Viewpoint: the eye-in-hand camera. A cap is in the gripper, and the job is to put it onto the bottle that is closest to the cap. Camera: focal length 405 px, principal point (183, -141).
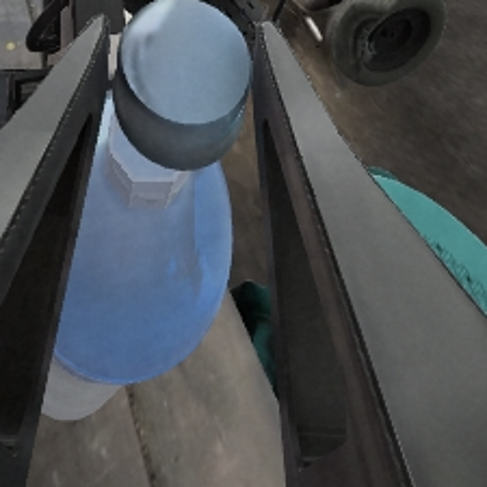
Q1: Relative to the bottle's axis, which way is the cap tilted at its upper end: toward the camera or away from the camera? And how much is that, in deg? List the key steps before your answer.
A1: If it were straight, the cap would be seen about 31° from end-on
It's seen about 24° from end-on
Its upper end leans 31 - 24 = 7° toward the camera, so its bottom points away from the camera
So: 7° toward
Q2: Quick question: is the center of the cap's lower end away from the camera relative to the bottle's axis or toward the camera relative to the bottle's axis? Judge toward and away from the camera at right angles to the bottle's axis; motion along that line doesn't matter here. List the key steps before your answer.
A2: Bottom at (179, 91), bottle at (154, 130)
Gap along the axis ≈ 29.7 mm
Pushed straight on, it lands at (162, 149)
Its miss has a component of 16.3 px toward the camera
Scale that way ≈ 3.66 px/mm
Offset = 16.3 / 3.66 = 4.5 mm
So: Toward
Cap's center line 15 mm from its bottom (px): (187, 63)
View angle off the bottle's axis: 27°
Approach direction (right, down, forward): [-0.17, 0.85, 0.49]
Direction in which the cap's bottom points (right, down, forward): [-0.15, 0.79, 0.60]
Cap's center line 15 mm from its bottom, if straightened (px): (189, 56)
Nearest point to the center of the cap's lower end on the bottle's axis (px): (169, 71)
